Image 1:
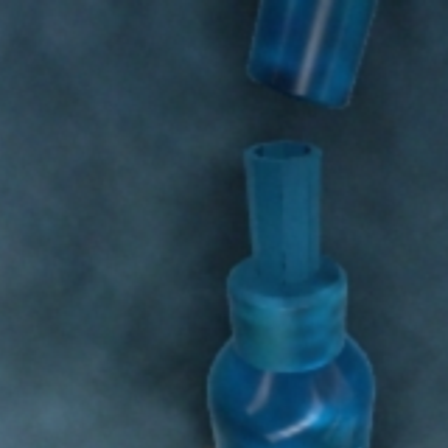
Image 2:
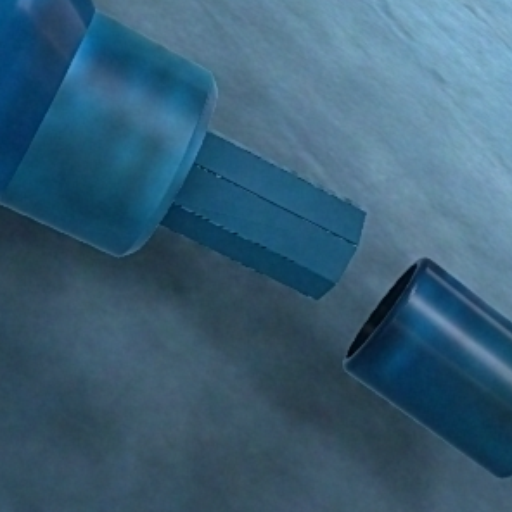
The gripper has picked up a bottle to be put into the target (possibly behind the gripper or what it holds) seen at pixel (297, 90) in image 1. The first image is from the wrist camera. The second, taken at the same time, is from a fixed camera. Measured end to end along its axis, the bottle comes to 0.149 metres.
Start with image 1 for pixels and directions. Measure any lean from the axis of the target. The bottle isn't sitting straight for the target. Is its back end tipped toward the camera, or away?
Away
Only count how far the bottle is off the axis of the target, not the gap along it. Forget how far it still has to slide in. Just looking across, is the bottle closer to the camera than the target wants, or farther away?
closer
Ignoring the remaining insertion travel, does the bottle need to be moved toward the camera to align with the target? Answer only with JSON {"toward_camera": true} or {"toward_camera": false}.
{"toward_camera": false}
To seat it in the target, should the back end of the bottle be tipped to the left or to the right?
left
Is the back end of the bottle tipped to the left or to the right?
right
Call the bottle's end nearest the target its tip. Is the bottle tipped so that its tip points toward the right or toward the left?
Its tip points toward the left.
